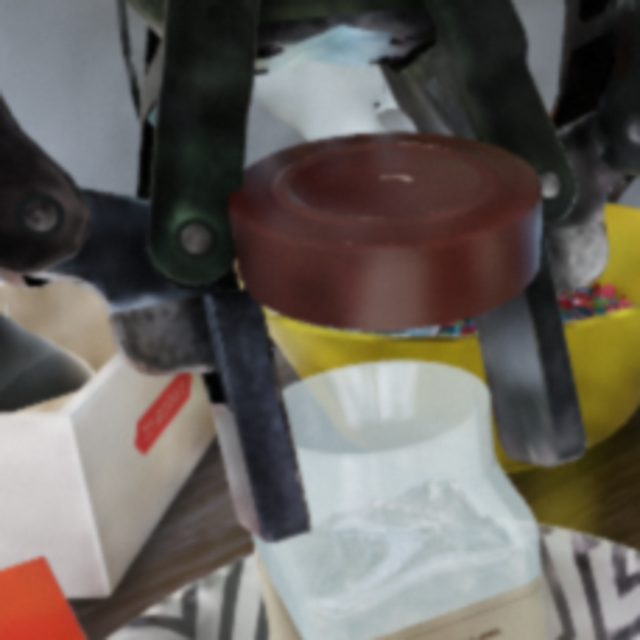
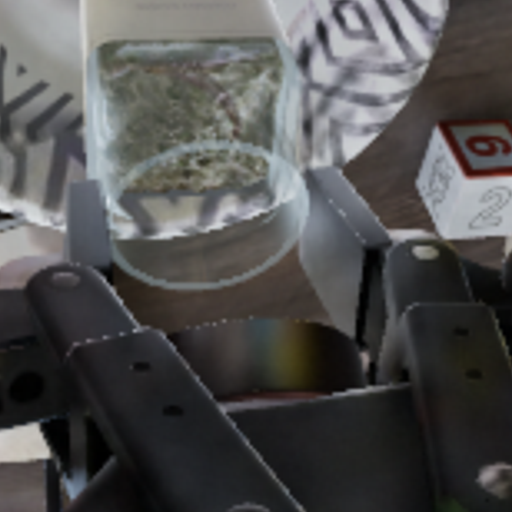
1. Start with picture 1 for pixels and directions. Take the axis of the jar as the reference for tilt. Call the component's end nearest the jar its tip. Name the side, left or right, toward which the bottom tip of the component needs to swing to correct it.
right
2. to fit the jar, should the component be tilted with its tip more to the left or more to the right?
right
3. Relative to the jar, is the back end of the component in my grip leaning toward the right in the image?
Yes
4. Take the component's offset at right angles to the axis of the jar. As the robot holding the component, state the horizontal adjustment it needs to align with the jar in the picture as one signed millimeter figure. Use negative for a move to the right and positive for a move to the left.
+5 mm
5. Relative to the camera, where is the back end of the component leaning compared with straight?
Toward the camera
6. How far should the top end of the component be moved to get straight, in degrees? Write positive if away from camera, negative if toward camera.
+9°
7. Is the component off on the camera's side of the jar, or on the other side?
the camera's side
